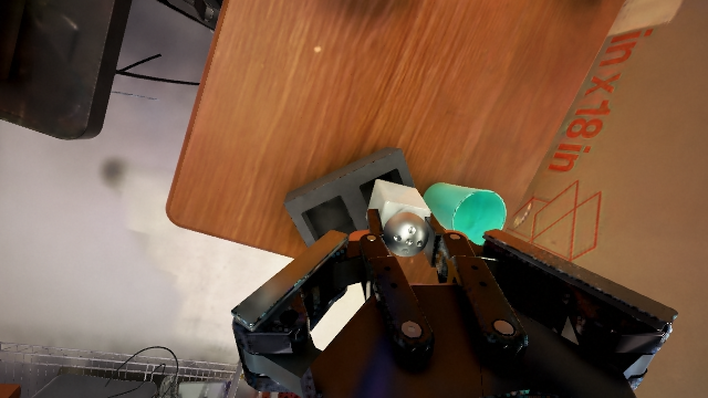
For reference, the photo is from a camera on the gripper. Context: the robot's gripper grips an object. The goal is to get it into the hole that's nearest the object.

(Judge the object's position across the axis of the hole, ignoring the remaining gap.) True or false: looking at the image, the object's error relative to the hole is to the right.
True
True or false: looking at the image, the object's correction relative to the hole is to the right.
False
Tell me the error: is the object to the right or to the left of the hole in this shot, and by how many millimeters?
To the right, 2.5 millimeters
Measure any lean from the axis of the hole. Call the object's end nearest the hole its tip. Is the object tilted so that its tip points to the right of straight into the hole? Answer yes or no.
yes
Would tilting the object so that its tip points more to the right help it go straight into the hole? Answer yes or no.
no
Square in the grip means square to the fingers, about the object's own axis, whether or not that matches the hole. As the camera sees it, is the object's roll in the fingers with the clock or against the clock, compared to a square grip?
with the clock
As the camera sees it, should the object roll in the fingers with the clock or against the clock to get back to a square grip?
against the clock
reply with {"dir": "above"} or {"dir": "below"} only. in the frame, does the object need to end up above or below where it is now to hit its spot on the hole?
{"dir": "above"}
